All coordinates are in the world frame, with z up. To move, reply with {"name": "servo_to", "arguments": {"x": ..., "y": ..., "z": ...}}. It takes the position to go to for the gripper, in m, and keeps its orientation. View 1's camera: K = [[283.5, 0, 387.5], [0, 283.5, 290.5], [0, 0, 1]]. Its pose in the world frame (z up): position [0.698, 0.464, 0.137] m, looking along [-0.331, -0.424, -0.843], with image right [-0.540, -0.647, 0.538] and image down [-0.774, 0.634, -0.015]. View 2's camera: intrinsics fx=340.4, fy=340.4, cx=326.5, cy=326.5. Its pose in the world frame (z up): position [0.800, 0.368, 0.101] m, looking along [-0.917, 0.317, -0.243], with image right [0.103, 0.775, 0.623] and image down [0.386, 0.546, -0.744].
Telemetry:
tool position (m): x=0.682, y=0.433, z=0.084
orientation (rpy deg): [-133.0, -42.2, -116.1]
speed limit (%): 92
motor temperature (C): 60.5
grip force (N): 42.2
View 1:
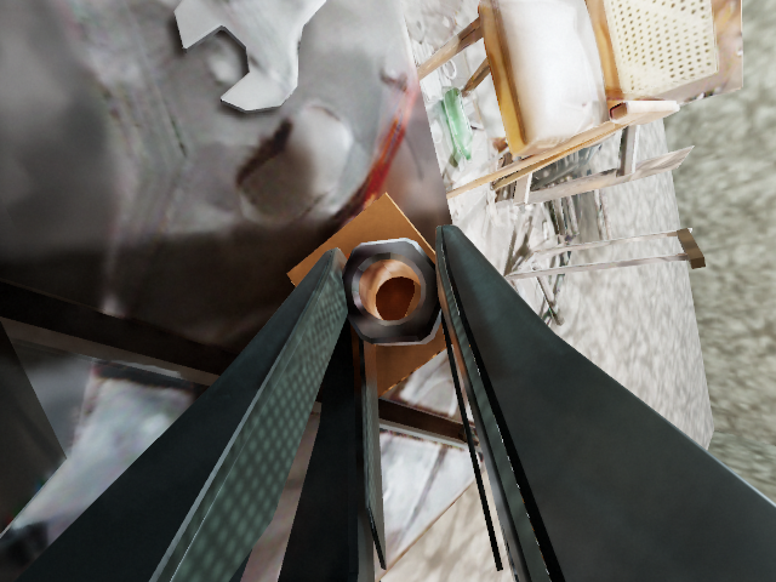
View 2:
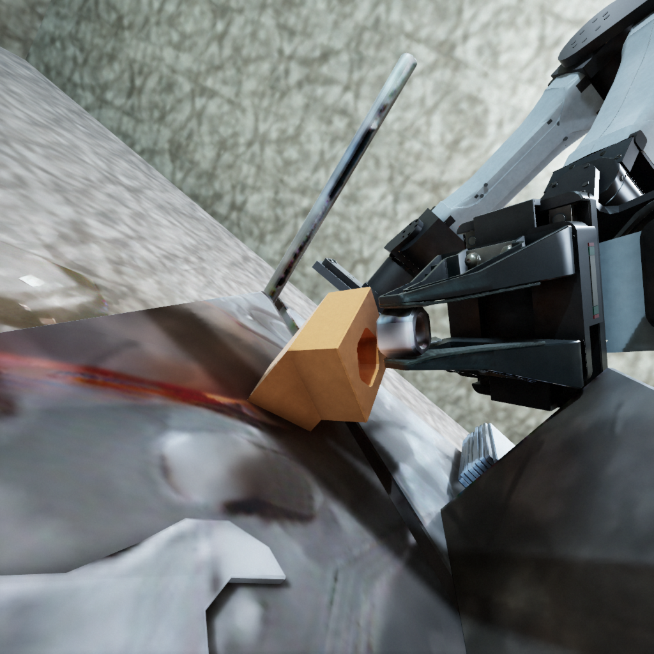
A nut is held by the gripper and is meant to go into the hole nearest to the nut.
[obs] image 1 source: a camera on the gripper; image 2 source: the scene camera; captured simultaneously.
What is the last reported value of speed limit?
92%

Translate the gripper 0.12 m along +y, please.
{"name": "servo_to", "arguments": {"x": 0.682, "y": 0.553, "z": 0.084}}
